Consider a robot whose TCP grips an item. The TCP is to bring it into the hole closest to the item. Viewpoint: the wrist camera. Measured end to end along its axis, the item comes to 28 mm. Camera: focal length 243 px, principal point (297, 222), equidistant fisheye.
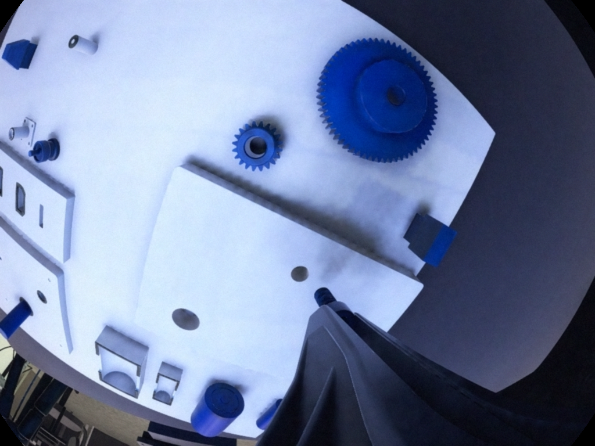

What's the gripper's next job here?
Tilt the item's back end 6° to the left and 10° away from the viewer, pivoting on its leading end. Shift the item 8 mm to the left and 8 mm toward the viewer. Then push it straight in.

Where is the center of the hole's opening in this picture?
(300, 274)

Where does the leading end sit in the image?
(322, 294)

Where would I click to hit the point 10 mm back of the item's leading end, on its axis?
(327, 303)

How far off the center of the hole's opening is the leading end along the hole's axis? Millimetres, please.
10 mm

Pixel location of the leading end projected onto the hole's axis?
(302, 285)

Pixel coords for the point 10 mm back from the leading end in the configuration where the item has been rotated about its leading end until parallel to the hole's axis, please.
(326, 307)

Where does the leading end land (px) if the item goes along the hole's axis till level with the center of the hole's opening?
(318, 283)
